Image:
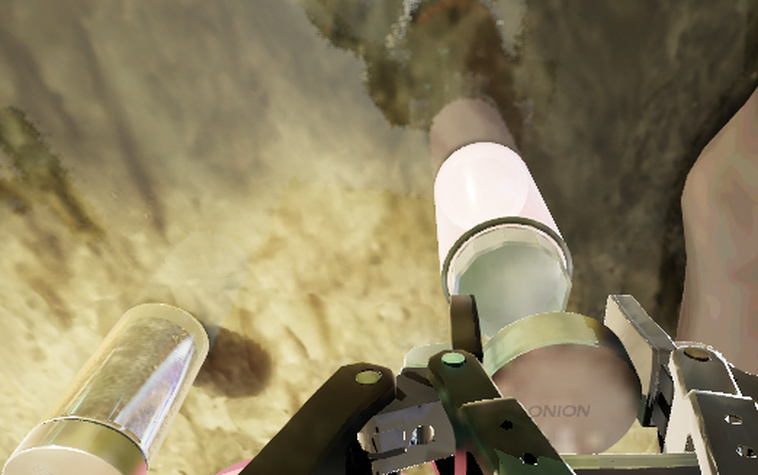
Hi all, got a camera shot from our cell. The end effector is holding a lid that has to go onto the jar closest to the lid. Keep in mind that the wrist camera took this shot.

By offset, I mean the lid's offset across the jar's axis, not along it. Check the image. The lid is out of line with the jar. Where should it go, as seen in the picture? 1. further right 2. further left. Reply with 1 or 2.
2
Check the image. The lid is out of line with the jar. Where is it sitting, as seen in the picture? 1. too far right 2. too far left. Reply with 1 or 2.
1
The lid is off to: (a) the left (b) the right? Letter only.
b
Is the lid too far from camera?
Yes
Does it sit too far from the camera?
Yes.
